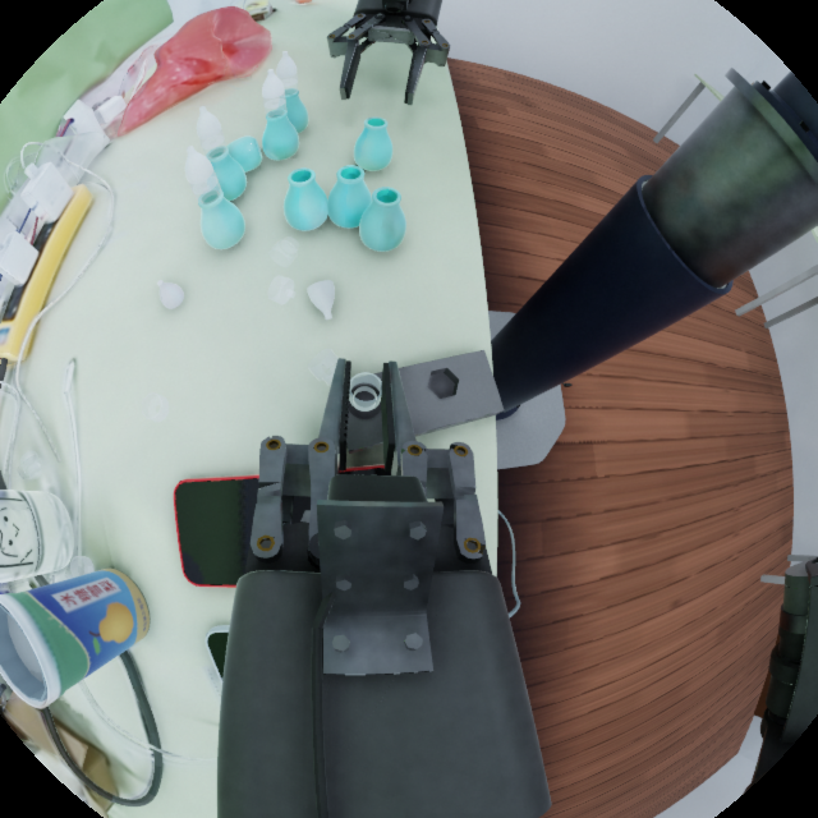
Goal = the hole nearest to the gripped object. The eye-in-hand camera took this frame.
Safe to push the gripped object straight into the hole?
No. Swing the gripped object's top 13 degrees toward the bottom of the picture, pivoting on its leading end. Then guide it straight in.
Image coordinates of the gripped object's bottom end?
[364, 401]
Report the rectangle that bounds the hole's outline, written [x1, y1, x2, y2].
[346, 384, 382, 419]
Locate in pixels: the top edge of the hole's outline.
[365, 384]
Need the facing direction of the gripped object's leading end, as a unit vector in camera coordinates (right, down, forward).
[-0.15, 0.42, 0.89]
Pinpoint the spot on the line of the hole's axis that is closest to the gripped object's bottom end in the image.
[364, 400]
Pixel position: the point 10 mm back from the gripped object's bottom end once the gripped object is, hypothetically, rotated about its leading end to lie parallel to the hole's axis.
[364, 397]
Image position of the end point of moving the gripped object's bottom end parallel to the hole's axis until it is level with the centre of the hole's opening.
[364, 402]
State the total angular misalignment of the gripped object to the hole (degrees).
13
